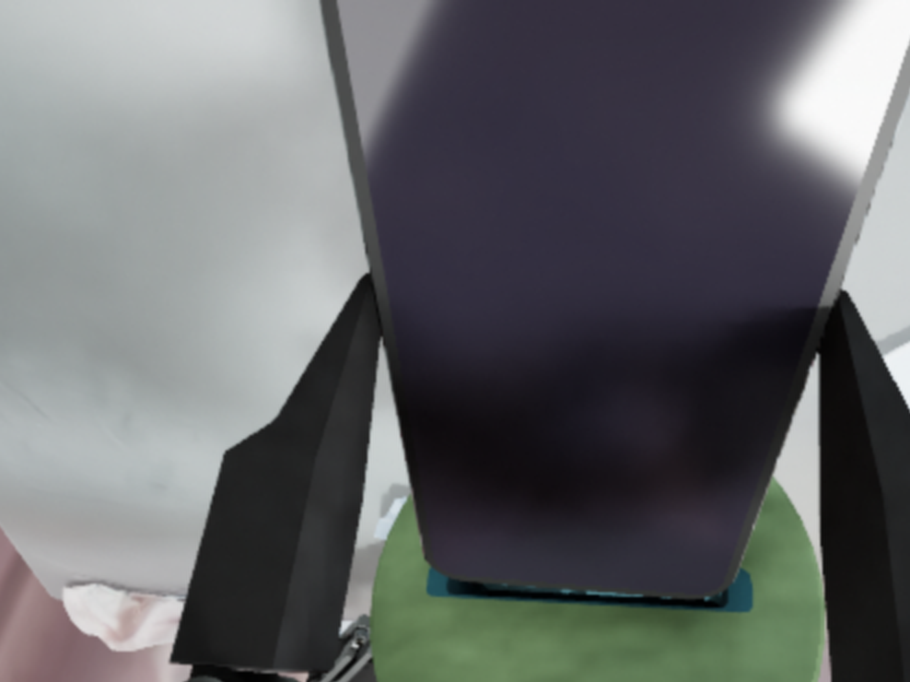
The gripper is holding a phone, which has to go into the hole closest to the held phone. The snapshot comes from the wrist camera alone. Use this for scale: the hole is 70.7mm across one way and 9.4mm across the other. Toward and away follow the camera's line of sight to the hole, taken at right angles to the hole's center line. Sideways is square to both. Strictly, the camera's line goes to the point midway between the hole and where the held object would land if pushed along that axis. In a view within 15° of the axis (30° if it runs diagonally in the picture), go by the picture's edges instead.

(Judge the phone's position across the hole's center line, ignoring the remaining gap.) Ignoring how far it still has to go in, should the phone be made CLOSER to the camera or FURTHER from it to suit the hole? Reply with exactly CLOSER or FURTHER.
FURTHER
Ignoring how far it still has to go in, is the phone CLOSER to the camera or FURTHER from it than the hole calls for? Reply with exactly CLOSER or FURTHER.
CLOSER
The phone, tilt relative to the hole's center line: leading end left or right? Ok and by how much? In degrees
Left, 18°
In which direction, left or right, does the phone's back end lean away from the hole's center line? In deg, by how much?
Right, 18°
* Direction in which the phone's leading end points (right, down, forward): [0.01, 0.75, 0.66]
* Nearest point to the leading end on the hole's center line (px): (574, 569)
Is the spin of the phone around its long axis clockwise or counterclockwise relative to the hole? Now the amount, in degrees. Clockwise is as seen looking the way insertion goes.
Counterclockwise, 2°
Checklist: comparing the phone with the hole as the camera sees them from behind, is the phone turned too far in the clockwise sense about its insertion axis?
No
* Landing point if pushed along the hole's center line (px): (581, 590)
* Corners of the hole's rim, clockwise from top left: (450, 559), (726, 569), (728, 608), (444, 594)
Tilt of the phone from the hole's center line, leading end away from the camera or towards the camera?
Towards
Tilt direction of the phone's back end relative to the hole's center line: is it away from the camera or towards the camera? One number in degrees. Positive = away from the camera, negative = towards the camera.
12
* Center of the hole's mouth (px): (580, 582)
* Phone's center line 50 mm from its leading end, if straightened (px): (530, 493)
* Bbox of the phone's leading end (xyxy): [442, 554, 710, 603]
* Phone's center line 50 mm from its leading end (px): (586, 419)
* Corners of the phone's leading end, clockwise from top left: (449, 554), (706, 574), (710, 603), (442, 582)
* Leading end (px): (575, 578)
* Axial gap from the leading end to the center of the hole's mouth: 10.6 mm
